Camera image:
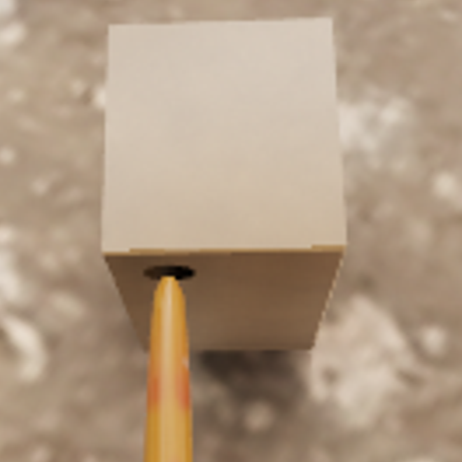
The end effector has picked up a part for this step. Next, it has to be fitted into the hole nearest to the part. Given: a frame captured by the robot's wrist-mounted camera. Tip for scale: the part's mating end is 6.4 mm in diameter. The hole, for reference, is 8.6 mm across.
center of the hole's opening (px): (169, 273)
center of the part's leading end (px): (169, 278)
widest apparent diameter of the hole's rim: 52 px
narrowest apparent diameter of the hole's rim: 15 px
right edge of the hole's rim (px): (195, 273)
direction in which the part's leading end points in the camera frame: [0.00, -0.93, 0.37]
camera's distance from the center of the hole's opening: 16.0 cm
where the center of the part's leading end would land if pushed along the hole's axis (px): (169, 258)
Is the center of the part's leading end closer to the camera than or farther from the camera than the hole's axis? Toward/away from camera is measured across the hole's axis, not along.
closer
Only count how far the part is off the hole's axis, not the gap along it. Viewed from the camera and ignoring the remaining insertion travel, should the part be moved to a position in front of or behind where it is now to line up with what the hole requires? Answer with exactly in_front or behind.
behind
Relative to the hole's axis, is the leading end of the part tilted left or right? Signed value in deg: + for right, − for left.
0
